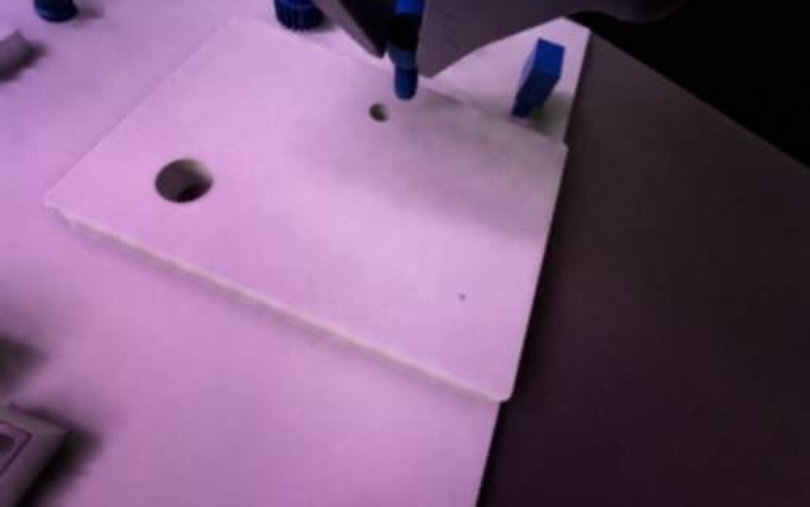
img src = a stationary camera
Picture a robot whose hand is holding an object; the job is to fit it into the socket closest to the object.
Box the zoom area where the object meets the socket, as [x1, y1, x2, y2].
[320, 0, 500, 180]
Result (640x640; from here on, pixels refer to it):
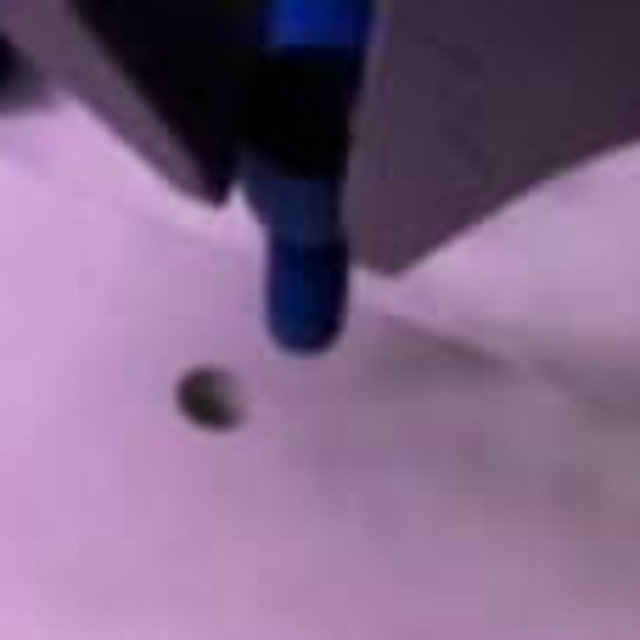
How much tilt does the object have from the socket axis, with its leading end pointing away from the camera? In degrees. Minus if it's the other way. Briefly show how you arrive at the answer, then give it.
If it were straight, the object would be seen about 50° from end-on
It's seen about 34° from end-on
Its top leans 50 - 34 = 16° towards the camera, so its leading end points away from the camera
Final answer: 16
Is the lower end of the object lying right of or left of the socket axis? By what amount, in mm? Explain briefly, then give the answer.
Leading end at [304, 319], socket at [218, 397]
Gap along the axis ≈ 11.1 mm
Pushed straight in, it lands at [289, 402]
Its miss has a component of 71.3 px right
Scale that way ≈ 9.1 px/mm
Offset = 71.3 / 9.1 = 7.8 mm
Final answer: right, 7.8 mm
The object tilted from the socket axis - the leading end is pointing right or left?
right
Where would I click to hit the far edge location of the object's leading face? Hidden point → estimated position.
[308, 282]
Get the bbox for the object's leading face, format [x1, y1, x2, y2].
[265, 283, 344, 356]
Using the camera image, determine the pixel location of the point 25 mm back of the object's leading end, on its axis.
[316, 135]
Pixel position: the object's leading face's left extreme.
[264, 313]
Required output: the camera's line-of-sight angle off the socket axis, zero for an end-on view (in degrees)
46°
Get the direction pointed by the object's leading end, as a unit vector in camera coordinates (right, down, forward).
[-0.04, 0.15, 0.99]
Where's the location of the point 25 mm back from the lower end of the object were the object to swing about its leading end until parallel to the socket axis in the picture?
[348, 75]
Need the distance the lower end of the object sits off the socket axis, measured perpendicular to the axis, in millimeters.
7.9 mm
